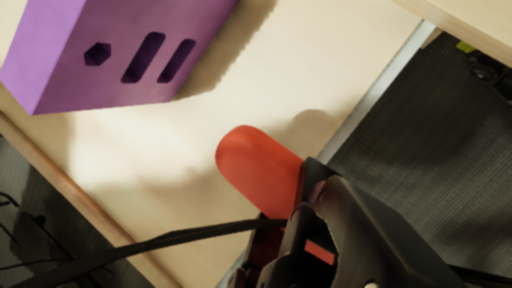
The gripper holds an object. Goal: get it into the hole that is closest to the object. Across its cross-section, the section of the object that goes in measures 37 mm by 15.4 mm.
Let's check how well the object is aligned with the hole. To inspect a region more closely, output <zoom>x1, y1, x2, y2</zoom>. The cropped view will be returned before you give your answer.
<zoom>60, 0, 320, 260</zoom>
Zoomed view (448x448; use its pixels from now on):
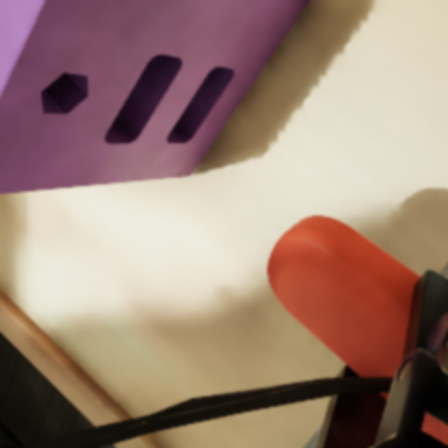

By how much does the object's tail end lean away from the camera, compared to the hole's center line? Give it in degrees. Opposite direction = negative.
0
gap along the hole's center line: 69.5 mm

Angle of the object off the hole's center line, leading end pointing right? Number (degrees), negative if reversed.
-7
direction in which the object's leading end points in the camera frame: [-0.78, -0.61, 0.15]
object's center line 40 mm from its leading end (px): (378, 319)
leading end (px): (281, 241)

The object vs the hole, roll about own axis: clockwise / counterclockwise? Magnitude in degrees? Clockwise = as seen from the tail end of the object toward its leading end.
counterclockwise, 21°
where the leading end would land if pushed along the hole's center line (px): (144, 100)
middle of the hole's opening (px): (143, 101)
